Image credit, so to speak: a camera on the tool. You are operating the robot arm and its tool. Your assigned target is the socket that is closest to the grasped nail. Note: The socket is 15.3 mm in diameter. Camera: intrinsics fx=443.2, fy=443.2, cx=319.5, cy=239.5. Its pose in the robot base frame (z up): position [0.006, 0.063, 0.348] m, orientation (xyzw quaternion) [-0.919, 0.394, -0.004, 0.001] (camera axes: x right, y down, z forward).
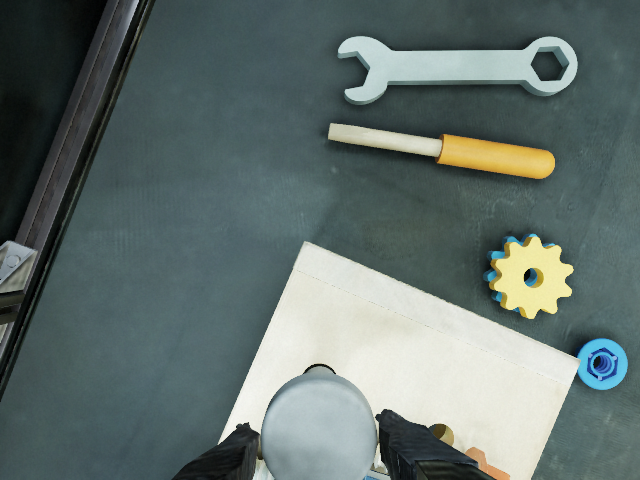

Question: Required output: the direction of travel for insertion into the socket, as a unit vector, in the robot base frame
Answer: [0.00, 0.00, -1.00]
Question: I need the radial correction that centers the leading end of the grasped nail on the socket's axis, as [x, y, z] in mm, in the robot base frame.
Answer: [-1.2, -1.1, 0.0]
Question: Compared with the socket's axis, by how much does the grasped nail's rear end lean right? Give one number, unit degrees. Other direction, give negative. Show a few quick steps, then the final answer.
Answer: Leading end at (319, 384)
50 mm back along its center line: (318, 434)
If it were straight, that would be at (320, 440)
The difference has a component of 1.8 px left
At about 3.53 px/mm, that's 1.8 / 3.53 = 0.5 mm
Its rear end leans asin(0.5 / 50) = 1° that way, so its leading end points right
=> -1
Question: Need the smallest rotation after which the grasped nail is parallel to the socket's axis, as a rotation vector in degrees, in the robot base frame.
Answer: [2, -1, 0]
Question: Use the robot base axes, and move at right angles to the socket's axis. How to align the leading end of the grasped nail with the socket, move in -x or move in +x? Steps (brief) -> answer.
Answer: Move right ≈ -0.1 mm, along [0.70, -0.71, 0.00]
Move away from the camera ≈ 1.6 mm, along [-0.71, -0.70, 0.00]
x: -0.1 × 0.7 + 1.6 × -0.71 = -1.2 mm
=> -x
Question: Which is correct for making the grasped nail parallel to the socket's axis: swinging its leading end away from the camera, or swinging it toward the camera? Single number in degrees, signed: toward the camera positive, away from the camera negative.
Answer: 2
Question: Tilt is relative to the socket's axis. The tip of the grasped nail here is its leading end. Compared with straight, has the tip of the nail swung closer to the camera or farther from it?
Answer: farther
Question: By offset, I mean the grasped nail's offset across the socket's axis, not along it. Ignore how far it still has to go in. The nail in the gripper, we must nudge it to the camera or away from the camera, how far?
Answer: Away from the camera, 1.6 mm.
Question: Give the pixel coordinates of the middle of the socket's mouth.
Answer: (319, 382)
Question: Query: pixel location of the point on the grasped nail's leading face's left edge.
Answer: (301, 384)
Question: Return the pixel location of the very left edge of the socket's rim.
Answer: (300, 382)
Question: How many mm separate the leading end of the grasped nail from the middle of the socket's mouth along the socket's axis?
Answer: 7.7 mm
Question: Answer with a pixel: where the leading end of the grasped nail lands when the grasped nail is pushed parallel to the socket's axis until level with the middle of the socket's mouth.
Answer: (319, 378)
